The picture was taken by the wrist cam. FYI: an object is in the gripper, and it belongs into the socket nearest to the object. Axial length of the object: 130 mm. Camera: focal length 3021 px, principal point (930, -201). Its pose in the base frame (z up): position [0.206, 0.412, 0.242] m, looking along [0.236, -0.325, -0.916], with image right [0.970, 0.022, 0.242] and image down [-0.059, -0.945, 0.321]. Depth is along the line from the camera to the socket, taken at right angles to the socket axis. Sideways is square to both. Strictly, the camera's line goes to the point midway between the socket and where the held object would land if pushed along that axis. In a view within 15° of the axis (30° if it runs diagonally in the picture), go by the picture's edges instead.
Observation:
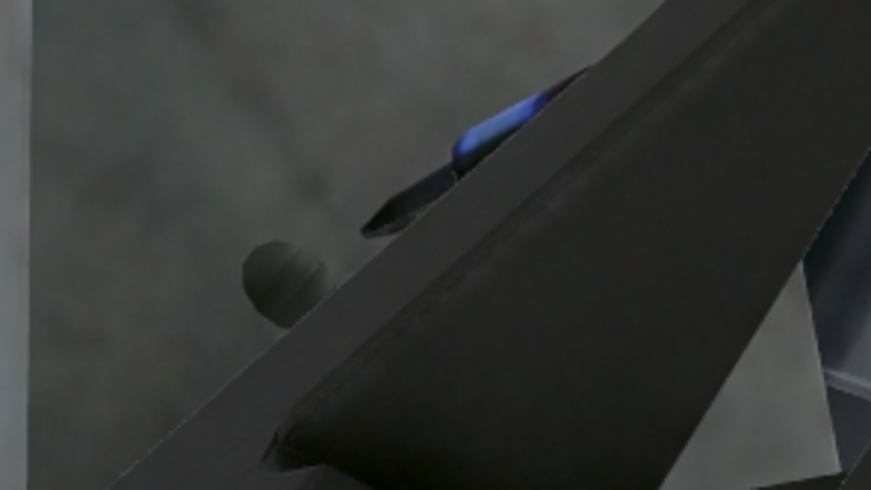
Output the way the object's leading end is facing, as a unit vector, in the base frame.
[-0.65, -0.57, -0.50]

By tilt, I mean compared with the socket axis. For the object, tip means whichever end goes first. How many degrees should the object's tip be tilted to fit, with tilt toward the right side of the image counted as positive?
16°

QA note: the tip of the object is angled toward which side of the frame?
Left

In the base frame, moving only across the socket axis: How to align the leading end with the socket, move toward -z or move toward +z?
+z

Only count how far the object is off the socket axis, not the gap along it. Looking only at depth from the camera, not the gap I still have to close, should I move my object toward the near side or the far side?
Toward the near side.
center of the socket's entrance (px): (290, 286)
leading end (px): (366, 233)
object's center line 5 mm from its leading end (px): (424, 202)
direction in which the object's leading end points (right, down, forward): [-0.76, 0.42, 0.49]
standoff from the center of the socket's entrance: 1.5 mm
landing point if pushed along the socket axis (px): (354, 246)
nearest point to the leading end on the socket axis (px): (302, 271)
